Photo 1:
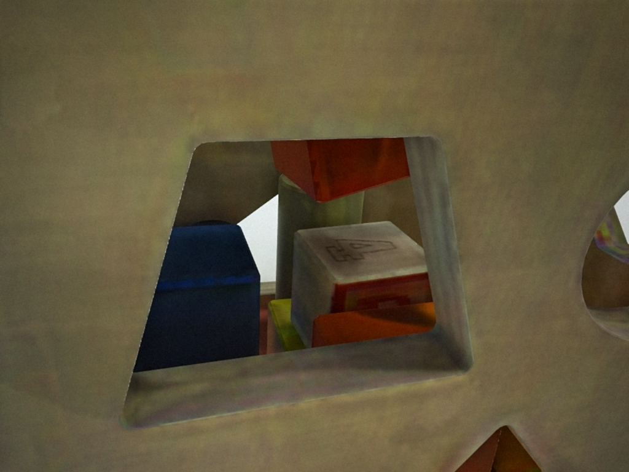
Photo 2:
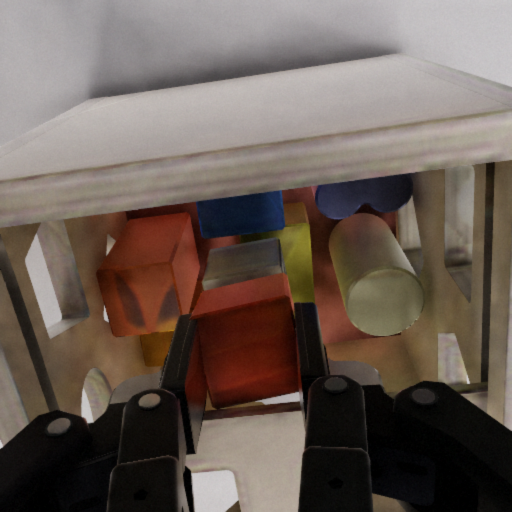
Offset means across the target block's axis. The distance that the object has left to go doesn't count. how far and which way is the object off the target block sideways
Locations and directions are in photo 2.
3 mm right
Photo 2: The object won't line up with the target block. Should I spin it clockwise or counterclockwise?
Spin it 2.3° clockwise.
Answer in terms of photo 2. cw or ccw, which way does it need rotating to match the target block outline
cw
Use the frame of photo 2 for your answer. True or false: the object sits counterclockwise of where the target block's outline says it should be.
True.
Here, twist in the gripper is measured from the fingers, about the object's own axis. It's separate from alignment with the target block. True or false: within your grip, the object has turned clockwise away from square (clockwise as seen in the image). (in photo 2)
False
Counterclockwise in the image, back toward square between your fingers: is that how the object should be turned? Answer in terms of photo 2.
No
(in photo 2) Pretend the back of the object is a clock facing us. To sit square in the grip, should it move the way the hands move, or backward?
It should move the way the hands move, 9.0°.
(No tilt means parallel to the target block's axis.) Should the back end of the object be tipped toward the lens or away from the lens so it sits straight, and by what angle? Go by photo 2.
Away from the lens, 11.7°
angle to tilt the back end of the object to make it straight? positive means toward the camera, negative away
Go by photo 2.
-11.7°
